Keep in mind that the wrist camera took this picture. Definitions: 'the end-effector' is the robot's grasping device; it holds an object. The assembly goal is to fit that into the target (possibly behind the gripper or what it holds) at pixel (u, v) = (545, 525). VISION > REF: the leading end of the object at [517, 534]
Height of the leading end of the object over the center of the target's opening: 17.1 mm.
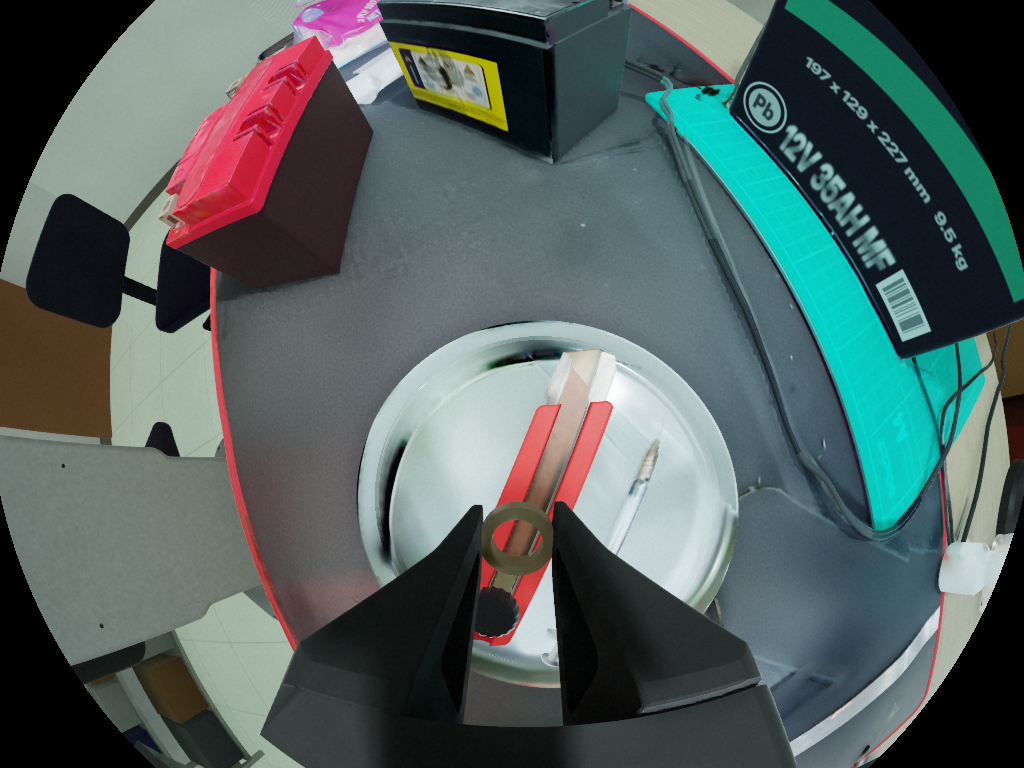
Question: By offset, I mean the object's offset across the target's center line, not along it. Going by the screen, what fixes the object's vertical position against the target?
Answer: Bring it lower
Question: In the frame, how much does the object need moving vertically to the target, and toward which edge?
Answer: 1 mm, toward the bottom edge
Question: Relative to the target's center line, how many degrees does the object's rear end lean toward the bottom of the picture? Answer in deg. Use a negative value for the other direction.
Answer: +8
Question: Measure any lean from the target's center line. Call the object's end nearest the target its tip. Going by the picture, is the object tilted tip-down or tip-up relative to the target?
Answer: tip-up
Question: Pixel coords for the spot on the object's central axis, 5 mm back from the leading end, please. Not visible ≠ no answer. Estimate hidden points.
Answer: [517, 540]
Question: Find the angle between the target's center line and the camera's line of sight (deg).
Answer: 14
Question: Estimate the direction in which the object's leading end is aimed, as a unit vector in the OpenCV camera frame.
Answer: [0.05, 0.01, 1.00]
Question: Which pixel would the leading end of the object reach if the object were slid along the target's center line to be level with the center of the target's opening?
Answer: [522, 522]
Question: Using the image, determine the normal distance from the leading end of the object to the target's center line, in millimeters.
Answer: 9
